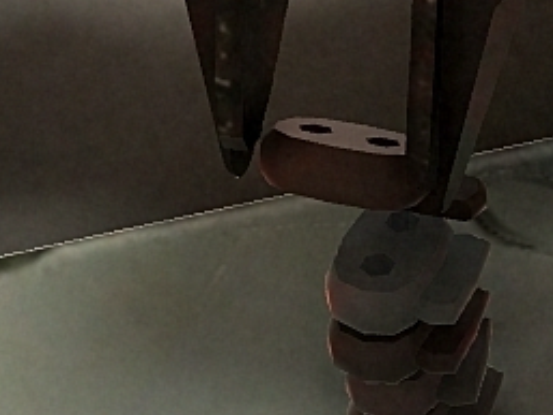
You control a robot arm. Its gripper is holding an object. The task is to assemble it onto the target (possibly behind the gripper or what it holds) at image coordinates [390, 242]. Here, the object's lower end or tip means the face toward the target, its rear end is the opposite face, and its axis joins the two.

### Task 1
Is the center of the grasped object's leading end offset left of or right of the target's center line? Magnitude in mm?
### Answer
6 mm left

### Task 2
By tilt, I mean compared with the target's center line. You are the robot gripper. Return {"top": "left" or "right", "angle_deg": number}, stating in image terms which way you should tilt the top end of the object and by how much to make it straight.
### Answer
{"top": "left", "angle_deg": 9}

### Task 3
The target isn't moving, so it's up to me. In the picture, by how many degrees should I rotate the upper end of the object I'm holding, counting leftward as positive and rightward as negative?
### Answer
9°

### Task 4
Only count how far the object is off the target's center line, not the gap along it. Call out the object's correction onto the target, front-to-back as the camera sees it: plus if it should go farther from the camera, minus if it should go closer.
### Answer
-4 mm

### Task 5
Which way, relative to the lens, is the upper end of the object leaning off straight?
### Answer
Away from the lens
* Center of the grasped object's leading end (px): (343, 190)
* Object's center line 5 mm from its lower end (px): (347, 152)
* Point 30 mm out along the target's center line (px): (381, 46)
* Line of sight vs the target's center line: 50°
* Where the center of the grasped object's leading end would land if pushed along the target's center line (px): (346, 226)
